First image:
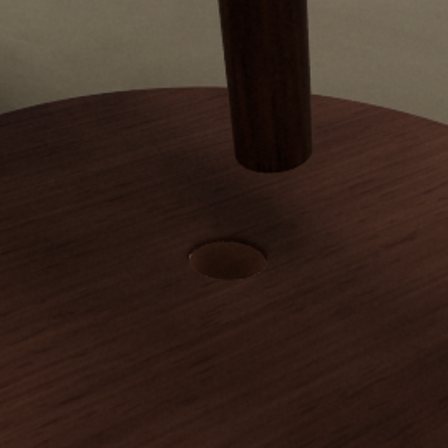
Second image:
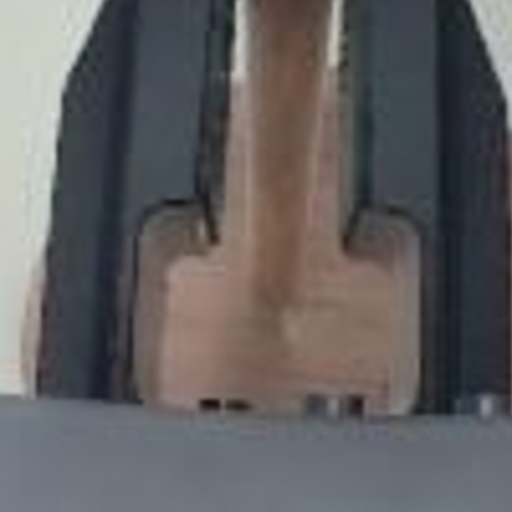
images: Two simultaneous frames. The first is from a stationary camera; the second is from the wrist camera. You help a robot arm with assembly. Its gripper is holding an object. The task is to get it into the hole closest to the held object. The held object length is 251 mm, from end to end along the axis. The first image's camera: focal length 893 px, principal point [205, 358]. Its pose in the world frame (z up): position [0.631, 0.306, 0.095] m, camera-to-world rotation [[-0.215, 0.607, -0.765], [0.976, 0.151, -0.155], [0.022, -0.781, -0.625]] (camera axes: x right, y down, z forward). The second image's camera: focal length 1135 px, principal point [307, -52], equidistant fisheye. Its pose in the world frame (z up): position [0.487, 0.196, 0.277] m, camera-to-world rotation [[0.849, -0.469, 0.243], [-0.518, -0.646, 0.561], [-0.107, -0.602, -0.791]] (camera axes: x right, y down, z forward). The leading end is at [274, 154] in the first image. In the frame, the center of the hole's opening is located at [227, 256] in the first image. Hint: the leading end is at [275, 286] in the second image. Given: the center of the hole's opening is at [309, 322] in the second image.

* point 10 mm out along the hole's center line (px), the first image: [229, 201]
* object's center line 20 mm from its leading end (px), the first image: [264, 26]
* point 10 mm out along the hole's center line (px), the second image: [305, 309]
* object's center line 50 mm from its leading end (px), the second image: [278, 209]
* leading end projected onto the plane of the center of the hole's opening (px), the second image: [284, 310]
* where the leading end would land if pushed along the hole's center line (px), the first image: [266, 250]
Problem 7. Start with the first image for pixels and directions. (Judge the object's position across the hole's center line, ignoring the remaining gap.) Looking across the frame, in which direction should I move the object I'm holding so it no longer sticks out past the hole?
To the left.
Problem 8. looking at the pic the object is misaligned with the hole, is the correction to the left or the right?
to the left
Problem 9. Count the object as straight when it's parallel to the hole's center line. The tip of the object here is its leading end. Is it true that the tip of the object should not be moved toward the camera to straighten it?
No
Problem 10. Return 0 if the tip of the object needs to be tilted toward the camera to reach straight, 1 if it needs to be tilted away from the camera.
0
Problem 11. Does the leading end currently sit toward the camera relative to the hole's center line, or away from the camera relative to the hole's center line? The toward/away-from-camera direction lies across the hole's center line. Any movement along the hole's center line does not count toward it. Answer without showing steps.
away
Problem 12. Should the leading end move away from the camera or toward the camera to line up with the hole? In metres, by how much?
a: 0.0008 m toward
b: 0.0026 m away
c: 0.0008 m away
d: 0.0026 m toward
d
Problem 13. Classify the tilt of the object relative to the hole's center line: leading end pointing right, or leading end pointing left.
right
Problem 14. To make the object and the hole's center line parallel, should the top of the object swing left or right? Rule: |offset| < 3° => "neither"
right
